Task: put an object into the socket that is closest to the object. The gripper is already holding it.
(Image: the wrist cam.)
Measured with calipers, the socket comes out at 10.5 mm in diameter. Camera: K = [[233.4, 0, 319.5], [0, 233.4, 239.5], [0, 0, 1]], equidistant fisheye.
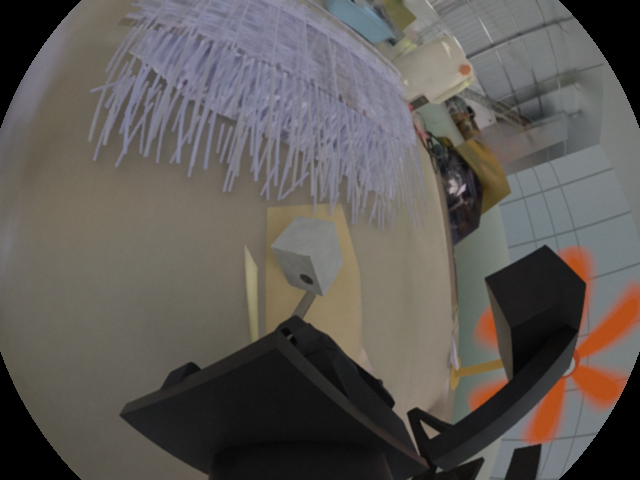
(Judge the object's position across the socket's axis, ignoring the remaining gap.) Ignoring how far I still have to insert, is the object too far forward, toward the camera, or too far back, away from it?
It's too far forward.
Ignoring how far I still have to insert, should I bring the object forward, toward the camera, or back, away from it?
I should bring it back.
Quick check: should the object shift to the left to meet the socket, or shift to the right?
It should shift to the left.
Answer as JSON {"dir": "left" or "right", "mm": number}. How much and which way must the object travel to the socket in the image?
{"dir": "left", "mm": 9.0}
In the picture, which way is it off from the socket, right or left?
right
